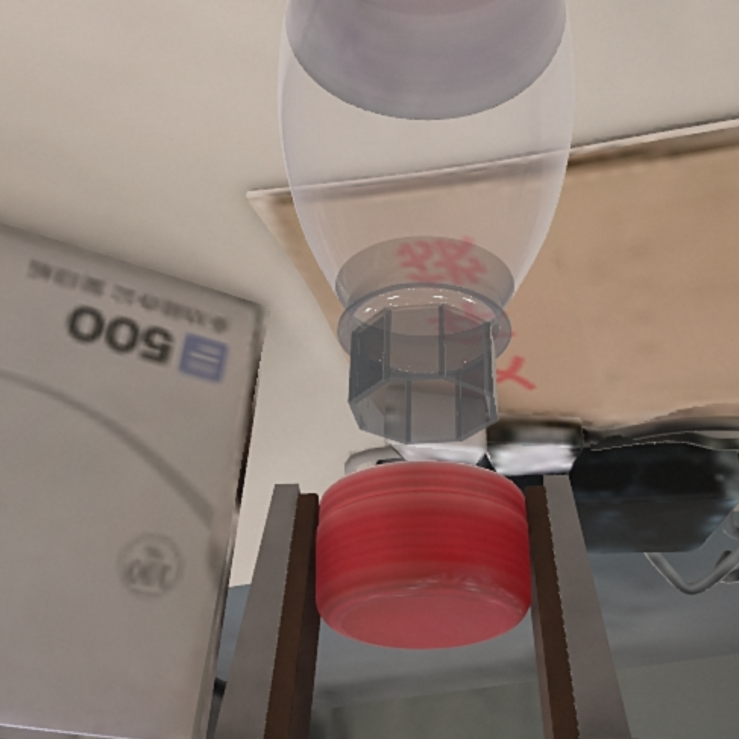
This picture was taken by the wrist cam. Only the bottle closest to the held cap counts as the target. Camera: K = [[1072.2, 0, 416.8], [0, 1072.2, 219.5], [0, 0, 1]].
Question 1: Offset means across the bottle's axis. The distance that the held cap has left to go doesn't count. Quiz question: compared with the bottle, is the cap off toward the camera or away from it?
Toward it
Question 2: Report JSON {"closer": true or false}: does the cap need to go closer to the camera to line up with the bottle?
{"closer": false}
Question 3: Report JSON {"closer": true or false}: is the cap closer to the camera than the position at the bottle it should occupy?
{"closer": true}
